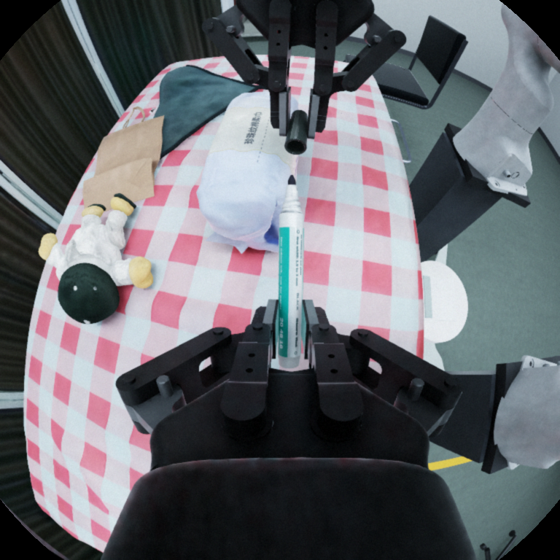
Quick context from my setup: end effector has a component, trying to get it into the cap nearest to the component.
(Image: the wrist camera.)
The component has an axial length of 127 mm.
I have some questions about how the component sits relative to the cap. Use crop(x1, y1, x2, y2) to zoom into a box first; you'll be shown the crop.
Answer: crop(240, 110, 340, 210)
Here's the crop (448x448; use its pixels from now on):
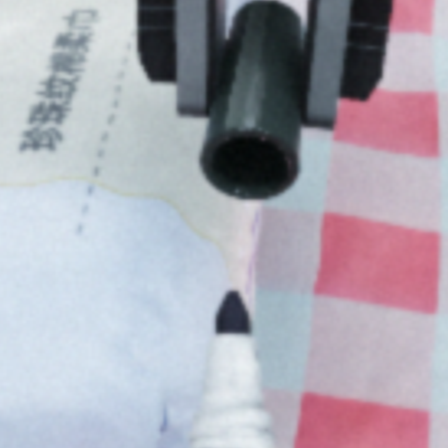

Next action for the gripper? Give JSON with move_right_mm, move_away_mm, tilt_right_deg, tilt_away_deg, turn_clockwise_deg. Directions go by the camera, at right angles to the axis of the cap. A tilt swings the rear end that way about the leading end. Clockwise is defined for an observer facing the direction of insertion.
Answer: {"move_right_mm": 0.1, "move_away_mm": 1.8, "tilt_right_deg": -6, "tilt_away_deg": -24, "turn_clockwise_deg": 0}
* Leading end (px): (233, 291)
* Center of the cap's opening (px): (249, 166)
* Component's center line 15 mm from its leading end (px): (232, 389)
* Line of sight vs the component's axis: 71 deg
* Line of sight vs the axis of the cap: 41 deg
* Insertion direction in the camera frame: [0.12, -0.95, 0.30]
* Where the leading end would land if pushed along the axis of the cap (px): (249, 158)
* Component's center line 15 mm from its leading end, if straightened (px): (223, 370)
